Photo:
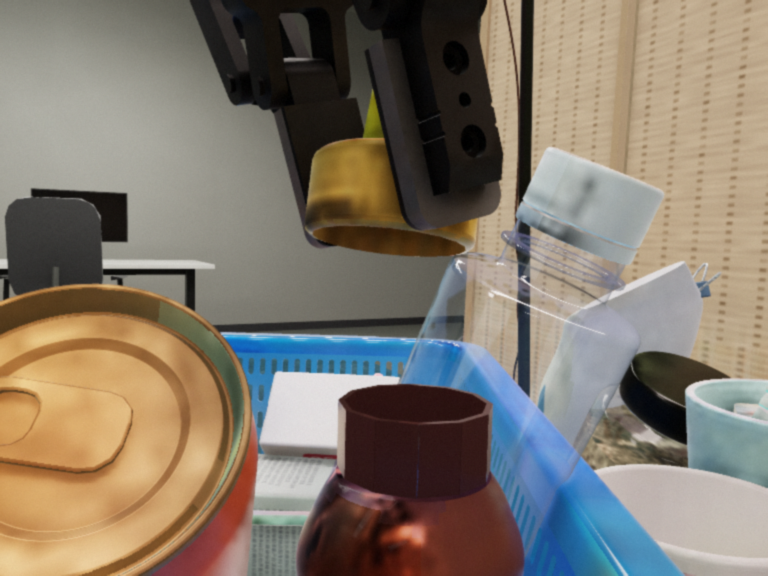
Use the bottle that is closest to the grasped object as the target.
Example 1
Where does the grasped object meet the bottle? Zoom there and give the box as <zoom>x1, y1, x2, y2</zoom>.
<zoom>190, 120, 590, 520</zoom>
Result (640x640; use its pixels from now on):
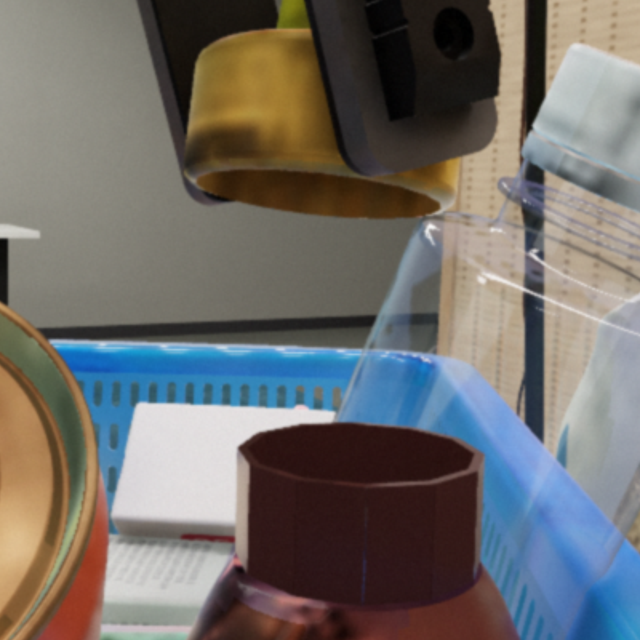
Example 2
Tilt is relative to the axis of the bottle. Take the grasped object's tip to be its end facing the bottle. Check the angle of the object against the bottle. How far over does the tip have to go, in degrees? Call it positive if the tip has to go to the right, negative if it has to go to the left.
+4°
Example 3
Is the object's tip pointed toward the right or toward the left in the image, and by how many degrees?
Toward the left, 4°
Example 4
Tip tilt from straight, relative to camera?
10° toward the camera.
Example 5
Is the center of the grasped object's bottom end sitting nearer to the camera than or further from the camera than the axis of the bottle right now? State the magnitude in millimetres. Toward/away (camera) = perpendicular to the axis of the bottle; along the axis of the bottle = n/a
9.5 mm further
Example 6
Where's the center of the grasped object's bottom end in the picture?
(318, 196)
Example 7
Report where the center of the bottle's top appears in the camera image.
(361, 450)
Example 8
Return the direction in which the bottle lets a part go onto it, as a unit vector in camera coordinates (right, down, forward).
[-0.02, 1.00, 0.08]
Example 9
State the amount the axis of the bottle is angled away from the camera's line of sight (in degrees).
75
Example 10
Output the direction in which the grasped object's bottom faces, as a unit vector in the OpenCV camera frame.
[-0.11, 0.99, -0.10]
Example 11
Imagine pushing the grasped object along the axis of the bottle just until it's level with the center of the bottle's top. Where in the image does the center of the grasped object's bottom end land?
(312, 432)
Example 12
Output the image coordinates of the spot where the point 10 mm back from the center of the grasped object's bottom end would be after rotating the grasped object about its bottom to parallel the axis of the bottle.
(320, 129)
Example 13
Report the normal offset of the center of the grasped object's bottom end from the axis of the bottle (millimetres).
11.9
